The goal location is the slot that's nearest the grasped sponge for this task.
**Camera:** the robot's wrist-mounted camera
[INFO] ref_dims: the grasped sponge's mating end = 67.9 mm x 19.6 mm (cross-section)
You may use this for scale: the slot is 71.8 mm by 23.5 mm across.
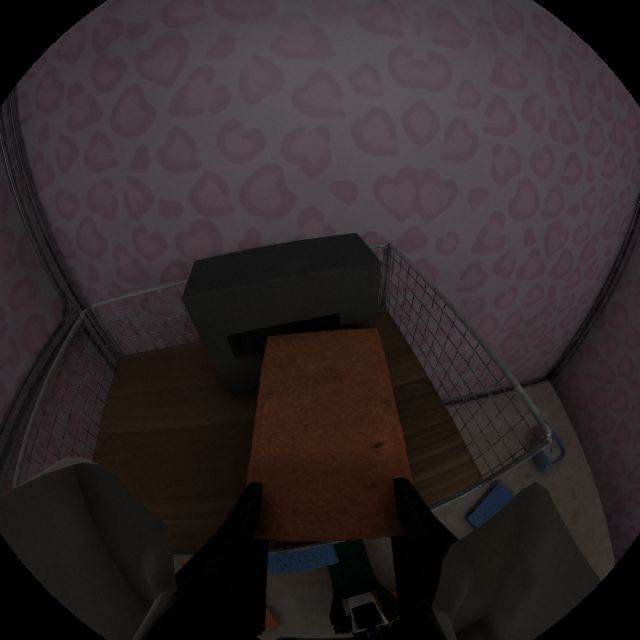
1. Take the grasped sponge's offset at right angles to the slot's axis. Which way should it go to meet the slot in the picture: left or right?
Left
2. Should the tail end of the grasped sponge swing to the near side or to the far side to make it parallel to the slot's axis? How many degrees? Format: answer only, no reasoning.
2 deg to the far side
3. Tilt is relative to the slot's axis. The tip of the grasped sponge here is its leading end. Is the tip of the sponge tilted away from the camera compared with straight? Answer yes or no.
yes
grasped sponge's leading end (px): [322, 340]
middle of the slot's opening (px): [285, 337]
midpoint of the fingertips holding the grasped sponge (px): [327, 480]
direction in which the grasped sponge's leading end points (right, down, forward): [-0.02, -0.65, 0.76]
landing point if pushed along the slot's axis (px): [320, 332]
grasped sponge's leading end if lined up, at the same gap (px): [286, 346]
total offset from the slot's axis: 22.6 mm
